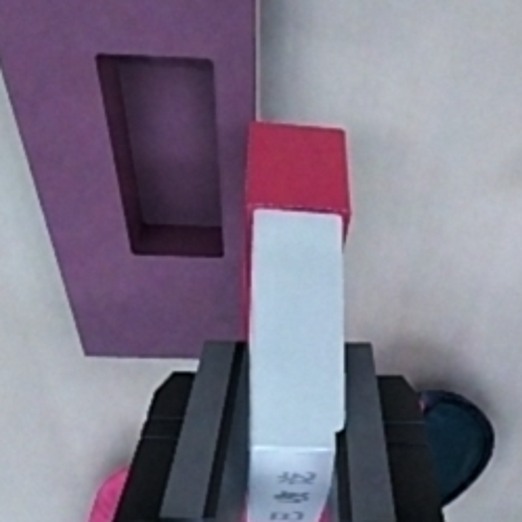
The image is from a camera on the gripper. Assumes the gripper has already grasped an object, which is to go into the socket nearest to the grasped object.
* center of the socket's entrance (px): (167, 168)
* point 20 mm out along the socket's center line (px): (152, 207)
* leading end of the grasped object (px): (289, 208)
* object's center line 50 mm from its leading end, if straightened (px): (291, 358)
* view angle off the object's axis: 40 deg
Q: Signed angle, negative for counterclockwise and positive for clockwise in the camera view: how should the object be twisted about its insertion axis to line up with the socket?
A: -3°
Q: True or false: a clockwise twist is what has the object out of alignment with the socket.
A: True
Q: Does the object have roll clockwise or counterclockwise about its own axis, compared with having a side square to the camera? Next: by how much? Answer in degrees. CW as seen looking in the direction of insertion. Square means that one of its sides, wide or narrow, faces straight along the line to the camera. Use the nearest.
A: clockwise, 5 deg
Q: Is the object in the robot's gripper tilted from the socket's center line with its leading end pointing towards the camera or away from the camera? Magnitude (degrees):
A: towards, 15 deg
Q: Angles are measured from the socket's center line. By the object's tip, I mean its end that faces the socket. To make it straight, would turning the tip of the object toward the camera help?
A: No
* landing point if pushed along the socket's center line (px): (289, 178)
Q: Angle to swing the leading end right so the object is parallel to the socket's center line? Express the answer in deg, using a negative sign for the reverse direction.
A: 3
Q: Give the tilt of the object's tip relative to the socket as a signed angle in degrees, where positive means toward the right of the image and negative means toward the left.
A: -3°
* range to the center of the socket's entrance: 14.3 cm
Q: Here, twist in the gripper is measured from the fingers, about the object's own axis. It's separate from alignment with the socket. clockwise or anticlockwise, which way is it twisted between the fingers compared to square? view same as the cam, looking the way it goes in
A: clockwise
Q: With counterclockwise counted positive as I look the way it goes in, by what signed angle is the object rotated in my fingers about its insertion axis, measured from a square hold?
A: -6°
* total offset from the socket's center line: 28.0 mm
